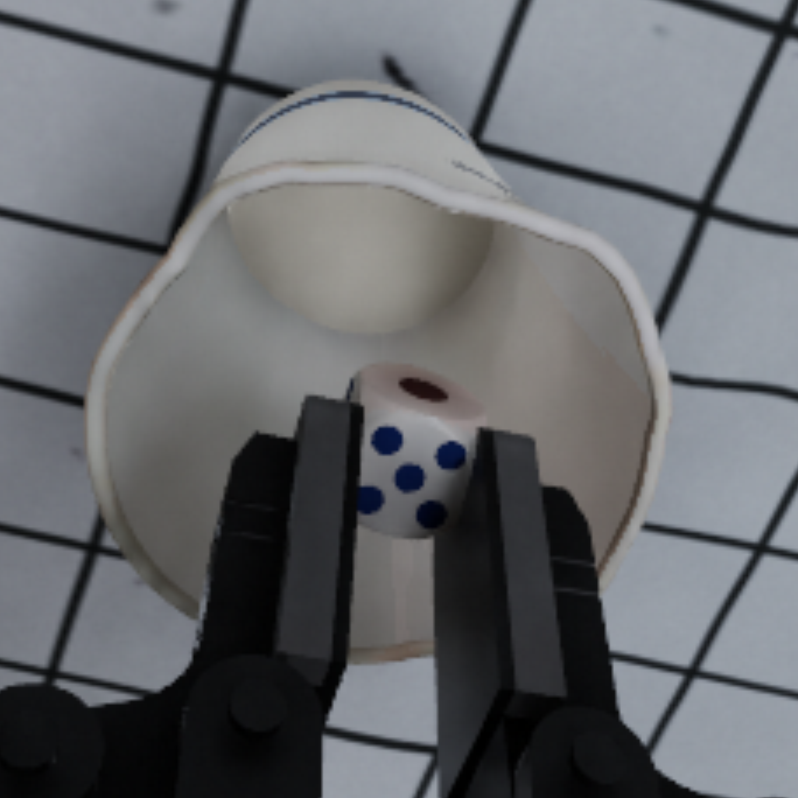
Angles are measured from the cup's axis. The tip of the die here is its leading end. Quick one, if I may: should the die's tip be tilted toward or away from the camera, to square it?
Toward
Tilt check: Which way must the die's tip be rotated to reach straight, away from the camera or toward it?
The tip must be rotated 10° toward the camera.
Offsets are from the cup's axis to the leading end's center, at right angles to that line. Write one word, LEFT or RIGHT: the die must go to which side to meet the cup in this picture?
LEFT
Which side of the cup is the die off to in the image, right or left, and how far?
Right, 1.2 mm
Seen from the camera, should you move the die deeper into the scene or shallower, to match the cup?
Deeper
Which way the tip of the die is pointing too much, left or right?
It points too much to the left.
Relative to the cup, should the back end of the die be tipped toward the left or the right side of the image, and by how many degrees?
Toward the left side, 3 degrees
